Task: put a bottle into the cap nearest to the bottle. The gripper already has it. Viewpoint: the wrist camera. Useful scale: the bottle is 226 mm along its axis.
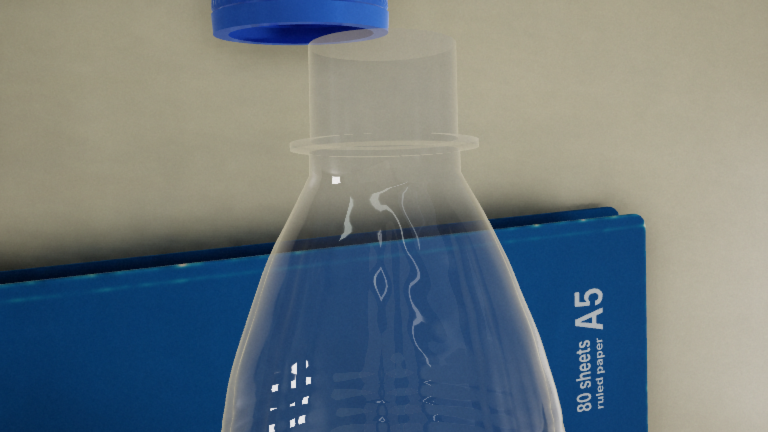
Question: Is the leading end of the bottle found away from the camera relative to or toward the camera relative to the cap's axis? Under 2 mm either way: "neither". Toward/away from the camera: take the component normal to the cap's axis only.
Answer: toward
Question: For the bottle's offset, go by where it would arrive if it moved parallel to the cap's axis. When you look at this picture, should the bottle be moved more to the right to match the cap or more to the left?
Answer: left
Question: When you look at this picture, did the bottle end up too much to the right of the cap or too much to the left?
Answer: right
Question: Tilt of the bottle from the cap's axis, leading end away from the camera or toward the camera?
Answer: away
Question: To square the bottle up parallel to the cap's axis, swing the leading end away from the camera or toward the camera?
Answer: toward
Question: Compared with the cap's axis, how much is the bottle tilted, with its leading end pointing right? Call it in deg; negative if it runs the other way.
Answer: 0
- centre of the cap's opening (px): (301, 34)
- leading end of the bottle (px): (382, 46)
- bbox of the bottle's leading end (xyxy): [308, 28, 456, 60]
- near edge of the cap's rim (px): (297, 24)
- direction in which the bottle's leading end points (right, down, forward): [-0.02, -1.00, -0.01]
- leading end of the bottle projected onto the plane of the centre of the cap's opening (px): (381, 25)
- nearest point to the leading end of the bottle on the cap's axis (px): (302, 53)
